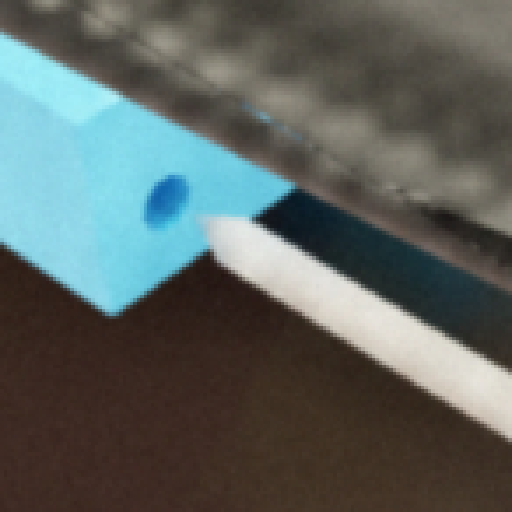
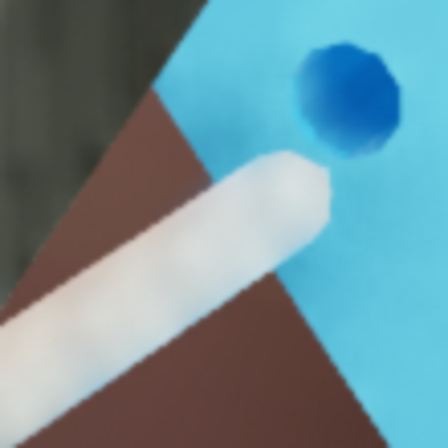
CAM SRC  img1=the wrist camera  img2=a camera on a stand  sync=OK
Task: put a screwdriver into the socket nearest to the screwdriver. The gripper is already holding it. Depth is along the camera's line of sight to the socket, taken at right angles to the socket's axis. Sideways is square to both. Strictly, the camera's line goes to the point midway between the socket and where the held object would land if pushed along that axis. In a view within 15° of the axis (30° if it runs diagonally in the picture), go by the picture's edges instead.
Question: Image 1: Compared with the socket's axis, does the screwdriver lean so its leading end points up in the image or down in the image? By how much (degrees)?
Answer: 1 deg up
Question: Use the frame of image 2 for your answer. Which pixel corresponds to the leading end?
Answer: x=329, y=169
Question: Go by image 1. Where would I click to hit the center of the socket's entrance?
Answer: x=167, y=203
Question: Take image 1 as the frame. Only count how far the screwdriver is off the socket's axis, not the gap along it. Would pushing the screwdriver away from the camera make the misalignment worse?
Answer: Yes
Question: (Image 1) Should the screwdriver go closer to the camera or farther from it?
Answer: Closer
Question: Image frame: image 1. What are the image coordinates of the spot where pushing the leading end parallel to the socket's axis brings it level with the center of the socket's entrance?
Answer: x=188, y=213
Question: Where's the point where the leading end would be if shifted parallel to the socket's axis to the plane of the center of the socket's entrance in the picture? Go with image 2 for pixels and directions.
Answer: x=330, y=168
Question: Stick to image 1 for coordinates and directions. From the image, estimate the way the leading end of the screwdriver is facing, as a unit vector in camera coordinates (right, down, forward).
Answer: [-0.76, -0.30, 0.57]
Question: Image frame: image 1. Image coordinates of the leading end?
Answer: x=189, y=214
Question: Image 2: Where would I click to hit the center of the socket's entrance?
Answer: x=345, y=101
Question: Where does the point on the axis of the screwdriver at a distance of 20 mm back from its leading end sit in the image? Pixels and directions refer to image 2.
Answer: x=179, y=270
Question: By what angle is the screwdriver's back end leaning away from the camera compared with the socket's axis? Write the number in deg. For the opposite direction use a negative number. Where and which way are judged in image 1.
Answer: -1
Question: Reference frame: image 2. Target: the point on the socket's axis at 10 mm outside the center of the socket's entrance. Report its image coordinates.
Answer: x=274, y=153
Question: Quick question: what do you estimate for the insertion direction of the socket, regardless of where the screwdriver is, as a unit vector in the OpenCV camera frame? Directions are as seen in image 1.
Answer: [-0.77, -0.30, 0.56]
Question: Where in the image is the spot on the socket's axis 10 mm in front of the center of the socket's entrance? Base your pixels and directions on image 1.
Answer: x=241, y=248
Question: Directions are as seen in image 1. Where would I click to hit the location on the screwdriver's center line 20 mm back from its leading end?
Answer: x=338, y=305
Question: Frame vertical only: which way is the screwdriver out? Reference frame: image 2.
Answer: Toward the bottom
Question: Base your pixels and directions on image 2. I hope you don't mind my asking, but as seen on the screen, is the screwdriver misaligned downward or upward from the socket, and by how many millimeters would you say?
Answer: Downward, 3 mm
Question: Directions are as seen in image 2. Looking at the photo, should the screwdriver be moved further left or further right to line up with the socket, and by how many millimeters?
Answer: Further right, 1 mm
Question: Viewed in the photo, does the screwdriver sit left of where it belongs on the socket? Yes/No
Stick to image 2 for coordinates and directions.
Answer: Yes
